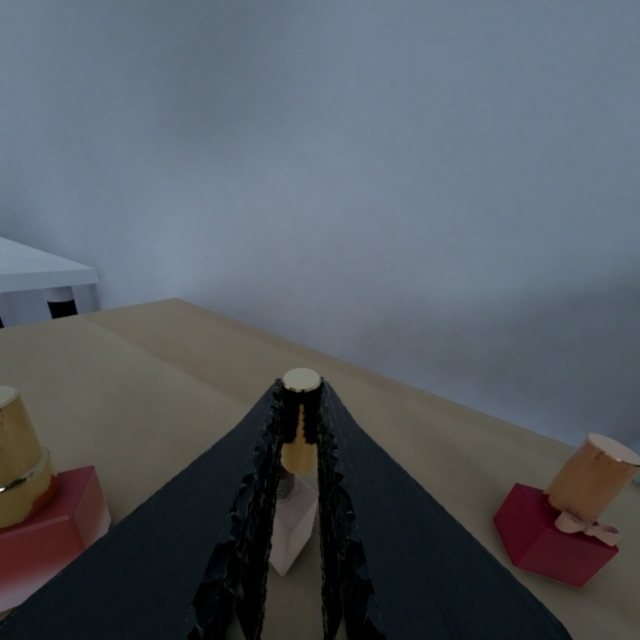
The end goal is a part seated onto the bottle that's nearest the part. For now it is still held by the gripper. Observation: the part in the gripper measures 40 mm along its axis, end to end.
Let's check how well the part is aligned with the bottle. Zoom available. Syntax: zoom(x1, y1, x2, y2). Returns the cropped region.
zoom(240, 380, 370, 510)
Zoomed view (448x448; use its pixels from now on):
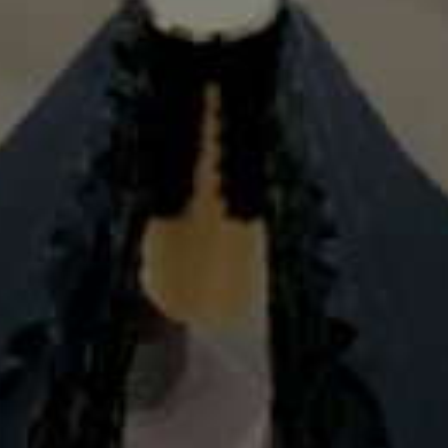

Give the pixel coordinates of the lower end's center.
(207, 261)

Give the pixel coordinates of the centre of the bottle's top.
(149, 318)

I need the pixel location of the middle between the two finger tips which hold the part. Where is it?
(212, 36)

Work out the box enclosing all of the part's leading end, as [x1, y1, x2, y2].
[141, 207, 271, 325]

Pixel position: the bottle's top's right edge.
(189, 321)

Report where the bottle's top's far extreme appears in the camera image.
(155, 280)

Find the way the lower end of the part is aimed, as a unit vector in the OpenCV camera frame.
[-0.04, 0.93, 0.35]

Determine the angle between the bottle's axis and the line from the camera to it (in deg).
35°

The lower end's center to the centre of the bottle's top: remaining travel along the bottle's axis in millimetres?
10.2 mm

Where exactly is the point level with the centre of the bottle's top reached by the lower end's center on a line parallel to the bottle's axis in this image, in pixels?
(198, 318)

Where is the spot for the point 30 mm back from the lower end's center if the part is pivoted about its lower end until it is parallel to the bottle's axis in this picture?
(235, 66)

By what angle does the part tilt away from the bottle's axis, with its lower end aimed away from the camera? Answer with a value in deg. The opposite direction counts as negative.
0

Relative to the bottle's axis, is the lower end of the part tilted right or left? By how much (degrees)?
Right, 5°

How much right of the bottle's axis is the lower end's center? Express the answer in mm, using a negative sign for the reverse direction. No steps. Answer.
+6.3

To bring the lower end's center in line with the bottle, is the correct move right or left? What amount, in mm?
Left, 6.3 mm
